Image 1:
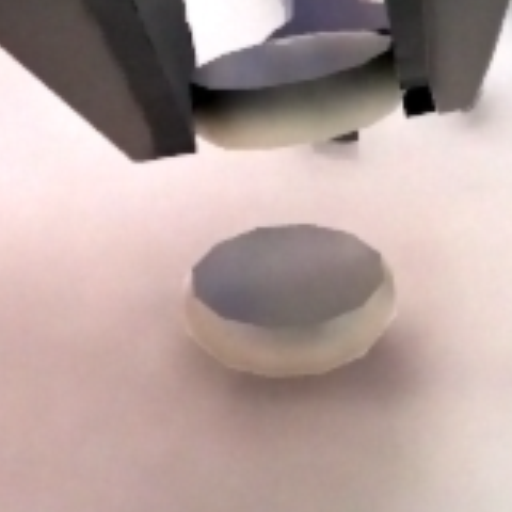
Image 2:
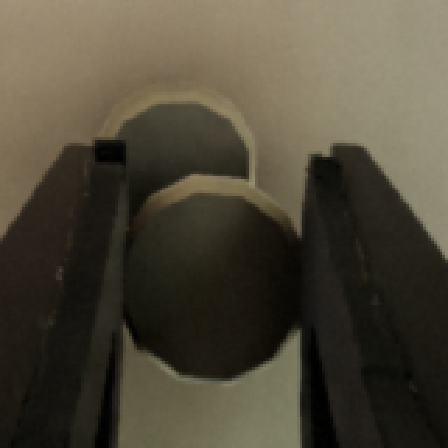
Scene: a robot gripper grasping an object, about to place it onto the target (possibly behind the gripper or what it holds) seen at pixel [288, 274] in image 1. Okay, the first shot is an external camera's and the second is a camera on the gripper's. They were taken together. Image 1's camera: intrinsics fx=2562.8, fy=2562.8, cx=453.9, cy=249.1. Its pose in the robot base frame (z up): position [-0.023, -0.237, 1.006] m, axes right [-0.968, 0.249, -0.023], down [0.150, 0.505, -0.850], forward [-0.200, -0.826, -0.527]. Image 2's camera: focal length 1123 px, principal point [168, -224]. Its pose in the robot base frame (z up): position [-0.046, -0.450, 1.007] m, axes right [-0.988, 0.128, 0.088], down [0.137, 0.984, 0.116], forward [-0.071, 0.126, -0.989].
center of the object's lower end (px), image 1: [301, 119]
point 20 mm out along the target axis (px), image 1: [272, 36]
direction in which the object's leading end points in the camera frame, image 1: [0.16, 0.94, 0.30]
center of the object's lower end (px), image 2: [211, 268]
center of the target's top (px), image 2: [176, 172]
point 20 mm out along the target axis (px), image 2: [200, 288]
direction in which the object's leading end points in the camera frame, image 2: [0.03, 0.14, 0.99]
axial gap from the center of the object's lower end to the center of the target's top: 14.2 mm
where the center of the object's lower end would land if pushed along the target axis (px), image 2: [193, 189]
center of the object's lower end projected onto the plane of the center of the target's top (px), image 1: [312, 285]
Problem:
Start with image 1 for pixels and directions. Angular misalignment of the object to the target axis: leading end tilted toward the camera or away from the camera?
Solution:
toward
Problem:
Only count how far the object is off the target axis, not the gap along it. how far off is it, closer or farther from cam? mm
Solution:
closer, 1.8 mm
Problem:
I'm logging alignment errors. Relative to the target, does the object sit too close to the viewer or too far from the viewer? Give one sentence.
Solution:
It sits too close to the viewer.
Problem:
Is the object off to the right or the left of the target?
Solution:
It's off to the right.
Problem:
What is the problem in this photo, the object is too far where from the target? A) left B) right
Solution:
B
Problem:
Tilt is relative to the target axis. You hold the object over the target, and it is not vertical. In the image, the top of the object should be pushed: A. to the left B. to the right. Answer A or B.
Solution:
B
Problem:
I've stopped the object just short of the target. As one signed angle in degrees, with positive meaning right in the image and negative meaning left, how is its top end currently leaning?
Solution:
-7°
